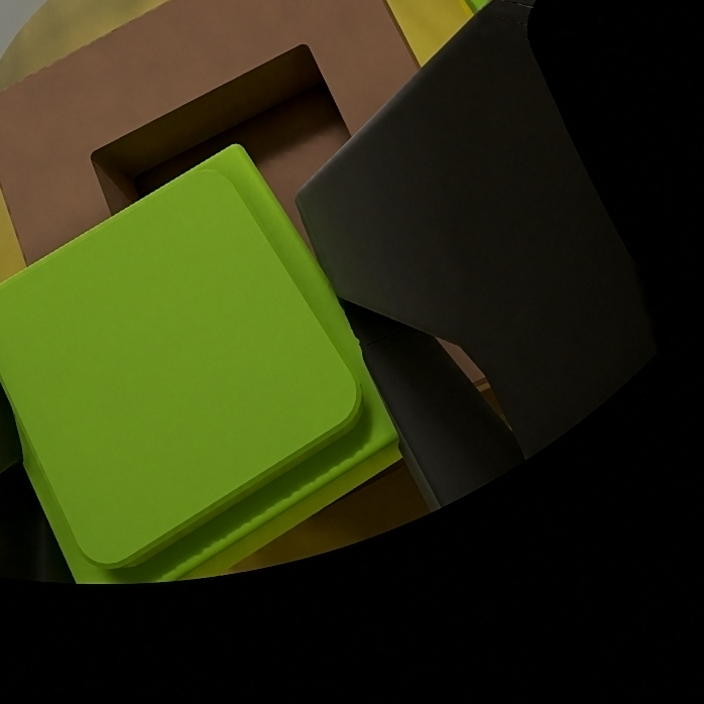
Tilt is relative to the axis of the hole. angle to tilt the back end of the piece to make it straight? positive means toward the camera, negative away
-3.6°
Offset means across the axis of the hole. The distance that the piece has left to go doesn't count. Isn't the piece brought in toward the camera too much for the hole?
Yes
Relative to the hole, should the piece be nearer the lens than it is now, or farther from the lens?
Farther
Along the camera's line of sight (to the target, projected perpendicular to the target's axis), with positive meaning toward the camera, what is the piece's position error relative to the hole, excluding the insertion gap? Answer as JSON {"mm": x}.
{"mm": 8.0}
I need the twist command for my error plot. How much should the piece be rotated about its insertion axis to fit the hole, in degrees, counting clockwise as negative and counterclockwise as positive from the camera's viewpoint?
-8.9°
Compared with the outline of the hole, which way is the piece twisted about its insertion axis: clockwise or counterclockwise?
It's twisted counterclockwise.
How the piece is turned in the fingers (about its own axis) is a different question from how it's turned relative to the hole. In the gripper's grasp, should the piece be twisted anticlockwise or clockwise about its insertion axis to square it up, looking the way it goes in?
Clockwise
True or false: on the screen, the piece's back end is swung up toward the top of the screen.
True
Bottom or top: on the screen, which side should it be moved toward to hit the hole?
top
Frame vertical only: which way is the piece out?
Toward the bottom
